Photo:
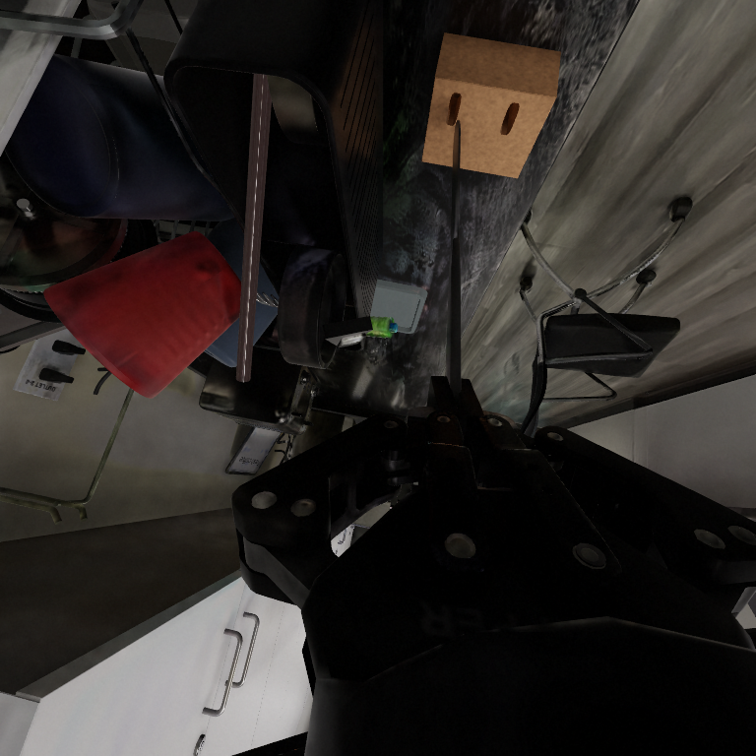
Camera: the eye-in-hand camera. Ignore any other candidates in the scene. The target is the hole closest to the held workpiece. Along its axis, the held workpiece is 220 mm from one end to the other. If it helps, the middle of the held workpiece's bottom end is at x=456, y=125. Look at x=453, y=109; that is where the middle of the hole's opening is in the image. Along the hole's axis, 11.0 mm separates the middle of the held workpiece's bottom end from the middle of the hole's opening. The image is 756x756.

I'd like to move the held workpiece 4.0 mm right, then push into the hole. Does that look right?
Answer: No. That move goes the wrong way. Swing the held workpiece's rear end 6° left and 10° to the far side, pivoting on its leading end. Shift the held workpiece 4.0 mm left. Then guide it straight in.
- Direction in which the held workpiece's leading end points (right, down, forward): [0.10, -0.90, 0.43]
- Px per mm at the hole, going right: 1.5
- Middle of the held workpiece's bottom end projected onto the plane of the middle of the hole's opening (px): x=459, y=112
